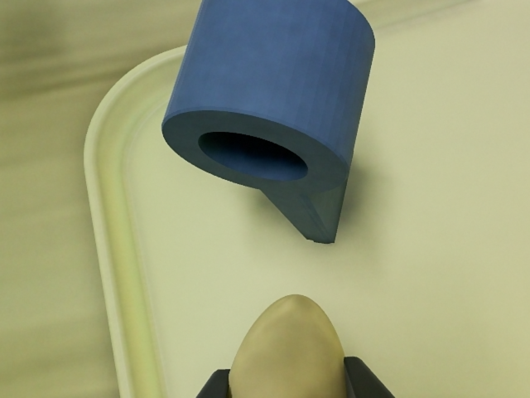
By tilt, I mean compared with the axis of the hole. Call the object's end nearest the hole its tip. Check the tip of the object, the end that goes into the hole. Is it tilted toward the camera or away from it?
Away from it

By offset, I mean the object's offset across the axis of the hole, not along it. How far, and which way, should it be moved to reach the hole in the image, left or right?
15 mm left

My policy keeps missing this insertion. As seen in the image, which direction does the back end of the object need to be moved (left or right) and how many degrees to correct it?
Left, 8 degrees

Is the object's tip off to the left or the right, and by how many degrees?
The left, 8°

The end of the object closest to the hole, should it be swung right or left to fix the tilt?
It should be swung right.

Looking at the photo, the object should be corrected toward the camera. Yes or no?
No

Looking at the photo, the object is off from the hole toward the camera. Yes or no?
Yes

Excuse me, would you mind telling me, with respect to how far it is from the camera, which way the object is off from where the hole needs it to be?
Too near the camera
